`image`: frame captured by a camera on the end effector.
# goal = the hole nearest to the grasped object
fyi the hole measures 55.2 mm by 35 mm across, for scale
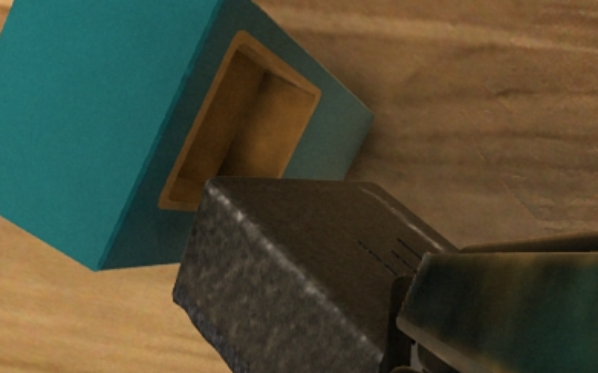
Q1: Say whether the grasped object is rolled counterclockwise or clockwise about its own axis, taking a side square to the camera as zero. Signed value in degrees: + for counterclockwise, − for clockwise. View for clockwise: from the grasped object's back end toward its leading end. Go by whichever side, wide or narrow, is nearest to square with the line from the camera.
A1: 34
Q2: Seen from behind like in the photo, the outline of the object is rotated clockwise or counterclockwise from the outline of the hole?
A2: counterclockwise
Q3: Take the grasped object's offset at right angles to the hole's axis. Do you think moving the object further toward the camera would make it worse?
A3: Yes
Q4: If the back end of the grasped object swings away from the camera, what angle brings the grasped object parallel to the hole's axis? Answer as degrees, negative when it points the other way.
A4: 25
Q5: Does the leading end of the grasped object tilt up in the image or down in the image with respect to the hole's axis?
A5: Up
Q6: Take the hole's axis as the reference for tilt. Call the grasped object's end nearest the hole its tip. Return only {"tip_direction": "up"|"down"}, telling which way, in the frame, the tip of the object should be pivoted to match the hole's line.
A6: {"tip_direction": "down"}
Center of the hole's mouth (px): [252, 141]
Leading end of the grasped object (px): [276, 231]
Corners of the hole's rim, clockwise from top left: [240, 39], [317, 96], [260, 210], [164, 201]
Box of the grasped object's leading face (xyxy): [166, 171, 372, 293]
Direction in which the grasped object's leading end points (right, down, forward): [-0.63, -0.59, 0.51]
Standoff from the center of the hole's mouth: 16.3 mm
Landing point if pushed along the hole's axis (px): [218, 198]
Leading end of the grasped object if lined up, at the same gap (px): [311, 173]
